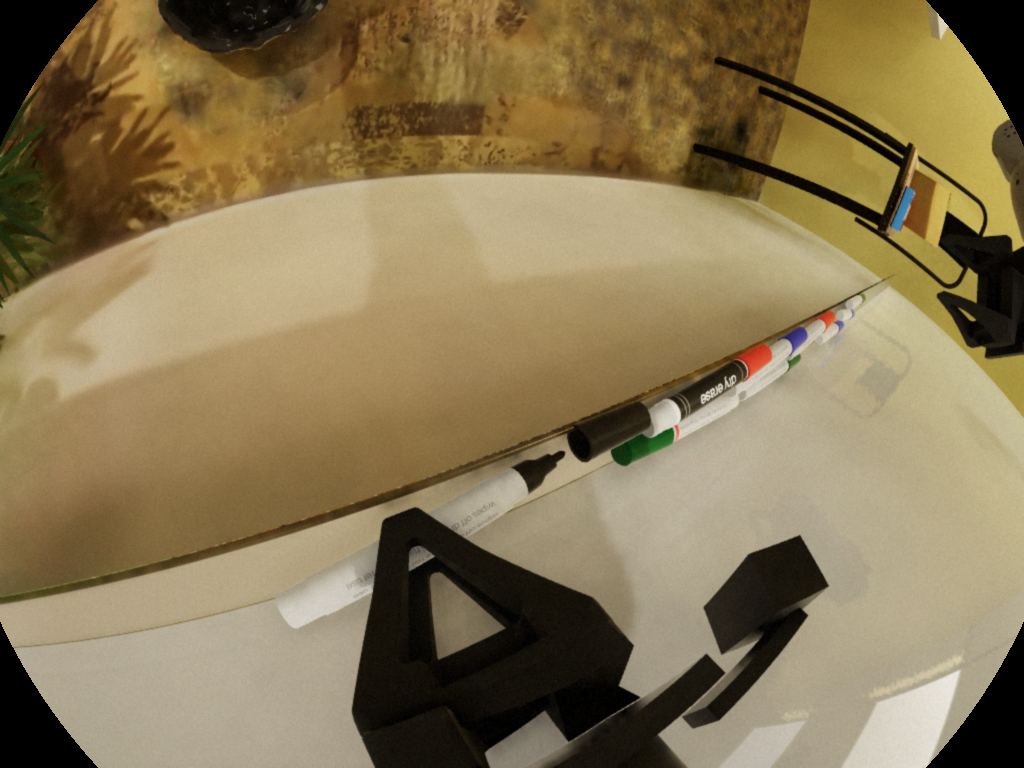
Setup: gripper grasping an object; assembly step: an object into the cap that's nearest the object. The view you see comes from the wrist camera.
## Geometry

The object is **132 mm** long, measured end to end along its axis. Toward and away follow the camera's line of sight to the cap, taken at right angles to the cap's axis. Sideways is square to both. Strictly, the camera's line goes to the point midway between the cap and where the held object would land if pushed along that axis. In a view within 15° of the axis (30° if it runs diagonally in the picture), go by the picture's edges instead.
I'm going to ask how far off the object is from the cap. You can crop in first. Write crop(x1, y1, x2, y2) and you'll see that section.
crop(510, 380, 630, 500)
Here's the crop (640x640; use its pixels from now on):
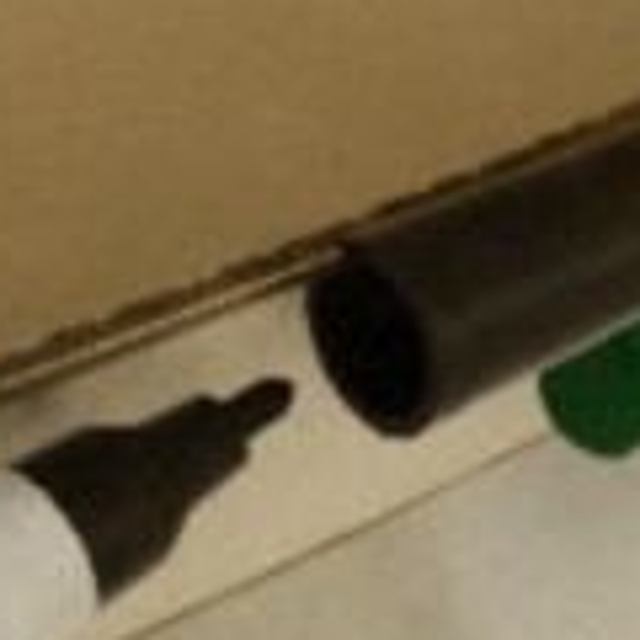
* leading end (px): (289, 386)
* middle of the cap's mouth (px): (370, 339)
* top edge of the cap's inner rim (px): (335, 259)
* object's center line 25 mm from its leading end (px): (59, 534)
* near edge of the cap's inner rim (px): (415, 319)
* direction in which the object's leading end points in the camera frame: [0.78, -0.37, 0.50]
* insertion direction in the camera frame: [0.85, -0.26, 0.45]
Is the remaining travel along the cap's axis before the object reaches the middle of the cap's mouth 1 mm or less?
no
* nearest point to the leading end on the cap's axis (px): (324, 360)
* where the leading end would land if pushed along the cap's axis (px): (335, 366)
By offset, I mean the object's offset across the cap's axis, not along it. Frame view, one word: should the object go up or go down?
up
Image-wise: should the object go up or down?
Up
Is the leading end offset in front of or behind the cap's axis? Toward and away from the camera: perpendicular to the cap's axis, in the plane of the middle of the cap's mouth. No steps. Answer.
behind
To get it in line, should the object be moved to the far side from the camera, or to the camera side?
To the camera side, 6.8 mm.
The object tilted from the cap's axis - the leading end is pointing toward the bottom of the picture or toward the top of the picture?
up
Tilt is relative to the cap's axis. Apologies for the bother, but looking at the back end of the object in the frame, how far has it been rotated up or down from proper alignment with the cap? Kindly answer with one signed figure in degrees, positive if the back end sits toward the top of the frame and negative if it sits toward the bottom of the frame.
-8.2°
